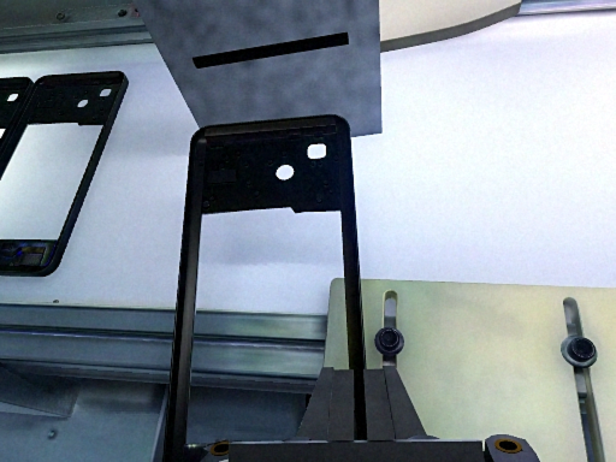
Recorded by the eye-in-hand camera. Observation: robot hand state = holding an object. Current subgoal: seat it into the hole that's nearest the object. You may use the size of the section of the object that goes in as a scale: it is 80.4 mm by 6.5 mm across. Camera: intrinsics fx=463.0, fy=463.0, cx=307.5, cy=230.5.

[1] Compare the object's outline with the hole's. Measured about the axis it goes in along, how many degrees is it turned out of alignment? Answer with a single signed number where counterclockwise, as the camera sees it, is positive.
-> -2 degrees
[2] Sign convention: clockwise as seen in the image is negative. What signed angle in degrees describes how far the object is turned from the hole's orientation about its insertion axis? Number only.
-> -2
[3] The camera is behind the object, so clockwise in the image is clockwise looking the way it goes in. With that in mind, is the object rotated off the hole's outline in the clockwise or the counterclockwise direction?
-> It's rotated off in the clockwise direction.
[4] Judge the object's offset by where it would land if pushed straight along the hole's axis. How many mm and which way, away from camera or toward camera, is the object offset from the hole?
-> 16 mm away from the camera.
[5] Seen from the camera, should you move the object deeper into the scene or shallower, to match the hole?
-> Shallower
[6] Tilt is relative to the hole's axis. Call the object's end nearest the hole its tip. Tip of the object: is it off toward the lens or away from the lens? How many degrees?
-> Toward the lens, 8°
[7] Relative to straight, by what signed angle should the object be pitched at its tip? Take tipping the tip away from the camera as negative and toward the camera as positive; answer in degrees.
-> -8°
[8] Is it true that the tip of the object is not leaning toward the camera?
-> No
